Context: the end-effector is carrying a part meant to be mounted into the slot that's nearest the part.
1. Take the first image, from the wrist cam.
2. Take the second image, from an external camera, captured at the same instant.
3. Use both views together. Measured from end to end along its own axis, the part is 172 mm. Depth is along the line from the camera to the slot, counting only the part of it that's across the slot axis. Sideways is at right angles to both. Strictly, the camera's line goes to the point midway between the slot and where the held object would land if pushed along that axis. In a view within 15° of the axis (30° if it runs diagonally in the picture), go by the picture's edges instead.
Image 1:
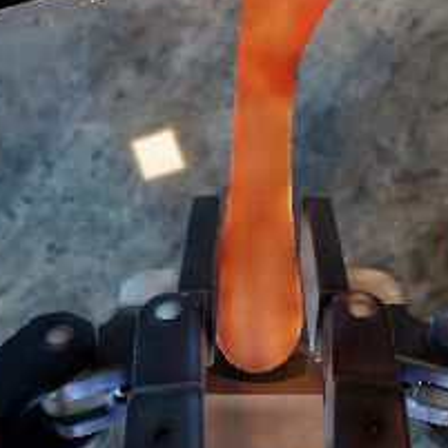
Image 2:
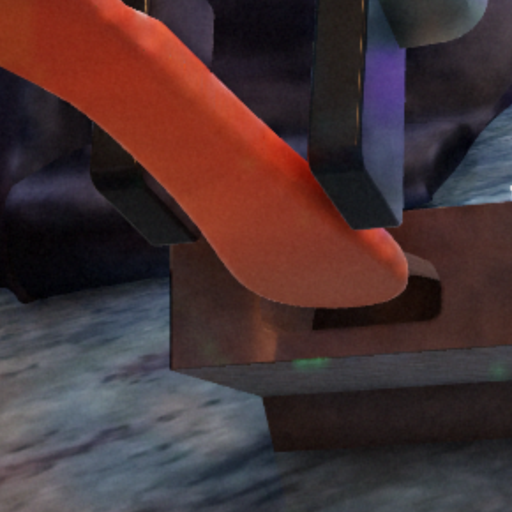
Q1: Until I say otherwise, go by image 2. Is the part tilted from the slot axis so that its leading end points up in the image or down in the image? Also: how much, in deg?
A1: 4 degrees down

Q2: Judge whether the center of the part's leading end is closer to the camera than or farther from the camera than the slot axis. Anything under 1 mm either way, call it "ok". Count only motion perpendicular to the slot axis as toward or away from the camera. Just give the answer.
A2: ok

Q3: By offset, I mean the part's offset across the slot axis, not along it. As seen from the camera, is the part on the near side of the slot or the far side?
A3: near

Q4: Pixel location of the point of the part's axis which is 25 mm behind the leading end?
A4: (300, 237)

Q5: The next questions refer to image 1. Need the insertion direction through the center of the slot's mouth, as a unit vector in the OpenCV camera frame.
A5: [-0.10, 0.92, 0.39]

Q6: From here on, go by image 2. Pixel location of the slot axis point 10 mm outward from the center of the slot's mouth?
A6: (329, 273)

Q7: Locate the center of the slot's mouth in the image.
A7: (349, 285)

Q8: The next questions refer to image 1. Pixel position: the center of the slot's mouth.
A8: (258, 367)

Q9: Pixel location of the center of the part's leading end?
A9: (255, 364)

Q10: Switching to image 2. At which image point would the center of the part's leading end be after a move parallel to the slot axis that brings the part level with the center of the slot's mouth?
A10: (354, 285)

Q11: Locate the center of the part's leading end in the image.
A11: (352, 284)

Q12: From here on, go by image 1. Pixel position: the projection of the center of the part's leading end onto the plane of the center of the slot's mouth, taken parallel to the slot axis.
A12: (255, 367)

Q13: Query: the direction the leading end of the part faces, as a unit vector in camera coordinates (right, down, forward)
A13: [-0.09, 0.88, 0.46]

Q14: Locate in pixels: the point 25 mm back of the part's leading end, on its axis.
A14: (259, 295)

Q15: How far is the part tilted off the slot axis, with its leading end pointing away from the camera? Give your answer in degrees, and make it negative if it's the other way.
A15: 5

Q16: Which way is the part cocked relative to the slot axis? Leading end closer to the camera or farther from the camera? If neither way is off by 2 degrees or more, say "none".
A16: farther
